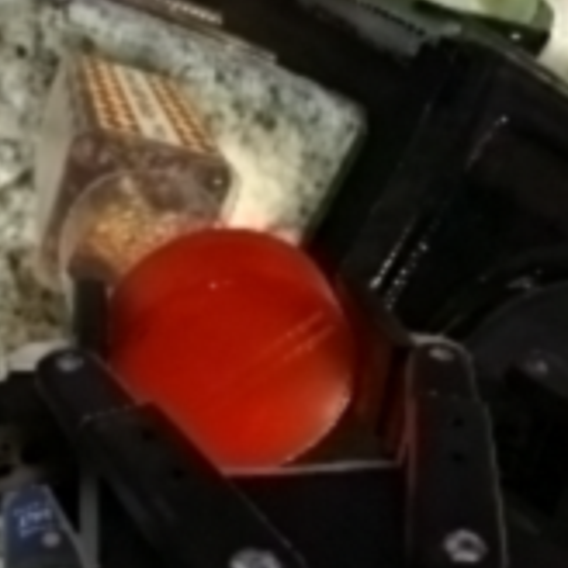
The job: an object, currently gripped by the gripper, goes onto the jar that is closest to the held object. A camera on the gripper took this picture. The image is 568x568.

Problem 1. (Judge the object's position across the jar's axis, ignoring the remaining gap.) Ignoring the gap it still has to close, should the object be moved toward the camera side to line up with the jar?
No
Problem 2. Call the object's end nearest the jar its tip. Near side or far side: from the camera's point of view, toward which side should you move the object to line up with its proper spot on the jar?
Far side
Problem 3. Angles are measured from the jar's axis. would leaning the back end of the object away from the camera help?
yes
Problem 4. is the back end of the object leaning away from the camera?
no
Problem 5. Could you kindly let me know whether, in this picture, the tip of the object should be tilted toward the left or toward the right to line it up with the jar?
The tip should be tilted toward the left.
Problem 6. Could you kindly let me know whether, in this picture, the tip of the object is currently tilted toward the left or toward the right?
The tip is tilted toward the right.
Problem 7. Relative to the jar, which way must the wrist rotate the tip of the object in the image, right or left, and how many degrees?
Left, 2.9 degrees
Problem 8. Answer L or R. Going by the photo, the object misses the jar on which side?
R
